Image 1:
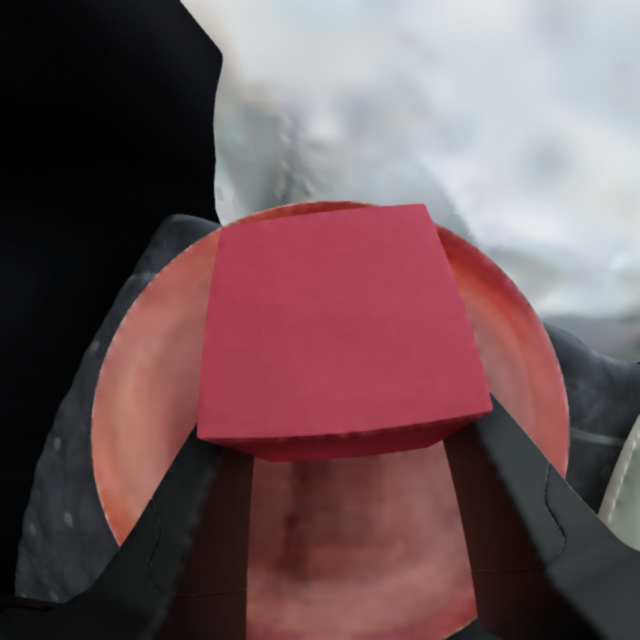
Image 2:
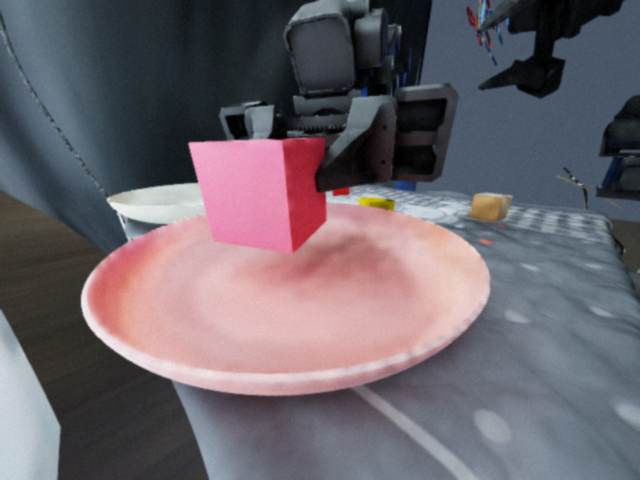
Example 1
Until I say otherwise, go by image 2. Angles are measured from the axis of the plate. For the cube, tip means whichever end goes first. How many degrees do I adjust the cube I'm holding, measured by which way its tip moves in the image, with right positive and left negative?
-2°
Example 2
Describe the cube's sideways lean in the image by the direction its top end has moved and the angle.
Left, 2°
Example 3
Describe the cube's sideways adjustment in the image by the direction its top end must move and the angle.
Right, 2°
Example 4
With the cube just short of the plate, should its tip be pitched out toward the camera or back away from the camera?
Out toward the camera
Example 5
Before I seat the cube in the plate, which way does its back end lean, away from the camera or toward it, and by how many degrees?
Toward the camera, by 3 degrees.
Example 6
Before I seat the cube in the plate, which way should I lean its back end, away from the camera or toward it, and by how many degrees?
Away from the camera, by 3 degrees.
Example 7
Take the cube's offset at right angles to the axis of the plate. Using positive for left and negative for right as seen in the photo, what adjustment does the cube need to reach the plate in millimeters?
-15.2 mm
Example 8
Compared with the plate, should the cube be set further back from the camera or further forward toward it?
Further back
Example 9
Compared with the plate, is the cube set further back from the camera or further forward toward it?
Further forward
